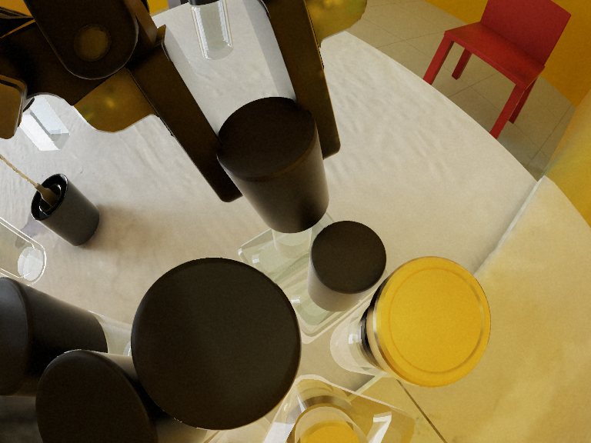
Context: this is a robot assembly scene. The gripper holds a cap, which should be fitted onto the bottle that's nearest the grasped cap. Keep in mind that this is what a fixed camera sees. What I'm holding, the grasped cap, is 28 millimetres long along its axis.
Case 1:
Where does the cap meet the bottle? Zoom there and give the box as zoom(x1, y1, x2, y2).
zoom(150, 80, 390, 320)
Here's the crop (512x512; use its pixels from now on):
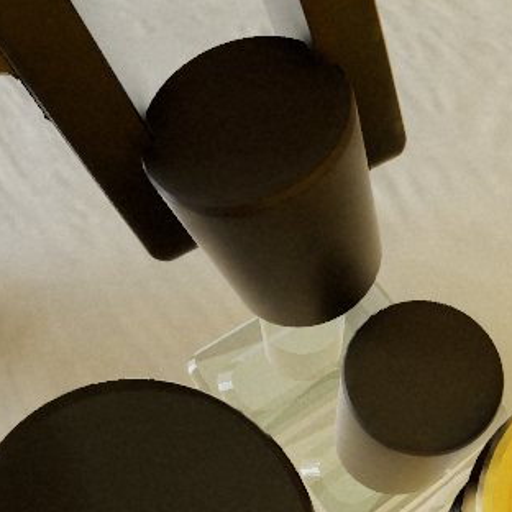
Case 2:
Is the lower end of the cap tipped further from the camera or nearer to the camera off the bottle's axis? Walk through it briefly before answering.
Lower end at [303, 252]
20 mm back along its center line: [262, 160]
If it were straight, that would be at [300, 143]
The difference has a component of 12.6 px nearer to the camera
At about 7.96 px/mm, that's 12.6 / 7.96 = 1.6 mm
Its rear end leans asin(1.6 / 20) = 5° that way, so its lower end points further from the camera
Answer: Further
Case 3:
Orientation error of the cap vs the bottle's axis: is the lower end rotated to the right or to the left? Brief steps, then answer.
Lower end at [303, 252]
20 mm back along its center line: [262, 160]
If it were straight, that would be at [300, 143]
The difference has a component of 38.4 px to the left
At about 10.59 px/mm, that's 38.4 / 10.59 = 3.6 mm
Its rear end leans asin(3.6 / 20) = 10° that way, so its lower end points to the right
Answer: Right
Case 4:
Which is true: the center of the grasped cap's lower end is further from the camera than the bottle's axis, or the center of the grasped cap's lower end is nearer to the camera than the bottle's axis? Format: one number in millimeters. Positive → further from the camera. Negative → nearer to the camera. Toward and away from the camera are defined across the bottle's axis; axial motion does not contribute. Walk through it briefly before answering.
Lower end at [303, 252], bottle at [302, 314]
Gap along the axis ≈ 17.1 mm
Pushed straight on, it lands at [304, 313]
Its miss has a component of 0.3 px further from the camera
Scale that way ≈ 6.18 px/mm
Offset = 0.3 / 6.18 = 0.0 mm
Answer: 0.0
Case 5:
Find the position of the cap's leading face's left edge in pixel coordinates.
[227, 261]
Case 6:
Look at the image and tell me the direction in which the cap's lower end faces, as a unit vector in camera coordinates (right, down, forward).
[0.18, 0.37, 0.91]
